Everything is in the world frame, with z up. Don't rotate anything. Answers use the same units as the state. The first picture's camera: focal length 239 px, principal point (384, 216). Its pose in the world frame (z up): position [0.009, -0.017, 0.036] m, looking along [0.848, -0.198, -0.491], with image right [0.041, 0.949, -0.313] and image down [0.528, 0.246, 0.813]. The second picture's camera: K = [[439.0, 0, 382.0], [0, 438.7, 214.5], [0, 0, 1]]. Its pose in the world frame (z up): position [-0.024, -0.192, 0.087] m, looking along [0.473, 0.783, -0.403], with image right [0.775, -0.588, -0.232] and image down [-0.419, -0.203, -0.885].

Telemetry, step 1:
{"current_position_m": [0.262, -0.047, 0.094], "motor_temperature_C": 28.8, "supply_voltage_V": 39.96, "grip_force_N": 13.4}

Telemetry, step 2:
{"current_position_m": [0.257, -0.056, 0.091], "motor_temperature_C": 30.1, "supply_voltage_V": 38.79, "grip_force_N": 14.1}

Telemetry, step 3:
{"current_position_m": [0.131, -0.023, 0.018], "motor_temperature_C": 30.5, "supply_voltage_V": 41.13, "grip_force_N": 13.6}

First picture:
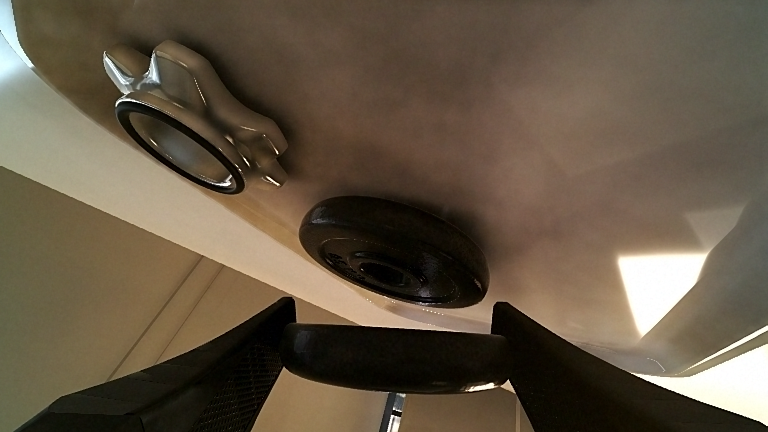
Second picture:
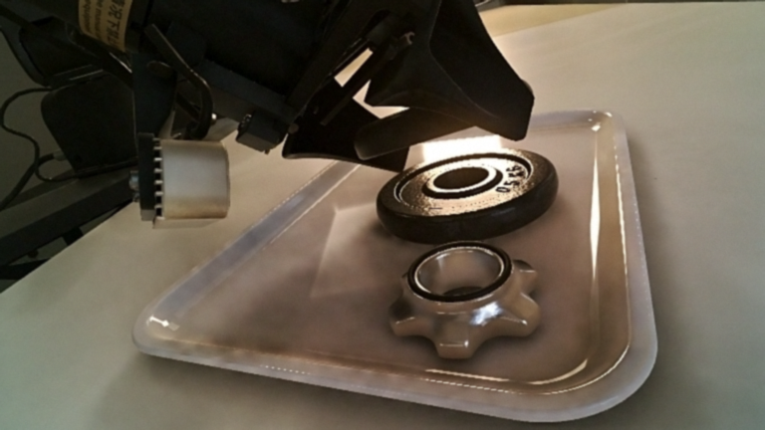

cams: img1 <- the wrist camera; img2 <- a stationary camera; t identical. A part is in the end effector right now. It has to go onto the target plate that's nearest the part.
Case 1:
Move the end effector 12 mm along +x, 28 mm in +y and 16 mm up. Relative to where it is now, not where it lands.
[0.012, 0.028, 0.016]
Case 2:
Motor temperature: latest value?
30.5 C
